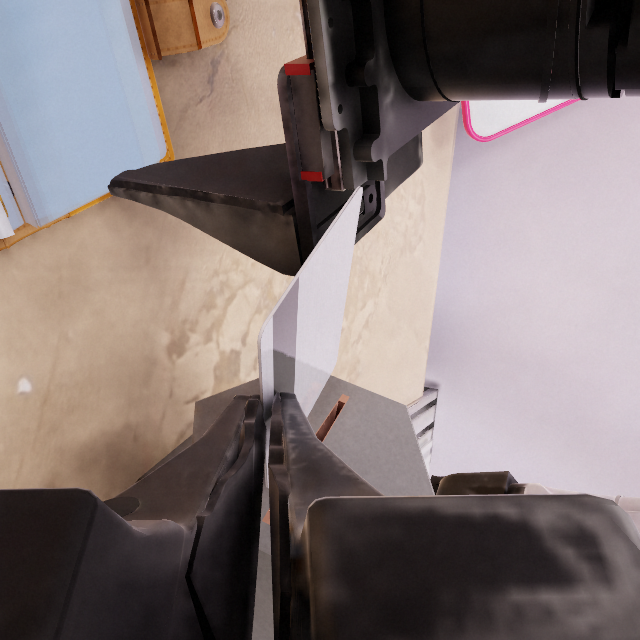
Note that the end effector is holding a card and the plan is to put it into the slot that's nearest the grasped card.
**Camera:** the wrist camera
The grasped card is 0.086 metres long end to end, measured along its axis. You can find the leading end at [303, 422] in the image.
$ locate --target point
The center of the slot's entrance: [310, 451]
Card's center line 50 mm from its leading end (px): [309, 338]
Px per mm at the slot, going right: 2.9
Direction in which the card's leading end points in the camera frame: [-0.06, 0.60, 0.79]
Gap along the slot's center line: 8 mm
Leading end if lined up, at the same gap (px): [313, 435]
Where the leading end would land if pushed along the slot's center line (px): [300, 438]

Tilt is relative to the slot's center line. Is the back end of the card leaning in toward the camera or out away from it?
toward

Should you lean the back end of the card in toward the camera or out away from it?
away

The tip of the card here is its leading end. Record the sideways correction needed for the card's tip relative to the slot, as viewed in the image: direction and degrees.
Left, 2°

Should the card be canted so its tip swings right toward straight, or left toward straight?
Left

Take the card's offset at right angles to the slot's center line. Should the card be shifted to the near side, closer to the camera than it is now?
Yes

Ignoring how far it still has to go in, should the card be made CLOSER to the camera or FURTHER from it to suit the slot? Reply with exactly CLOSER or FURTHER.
CLOSER
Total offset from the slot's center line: 6 mm
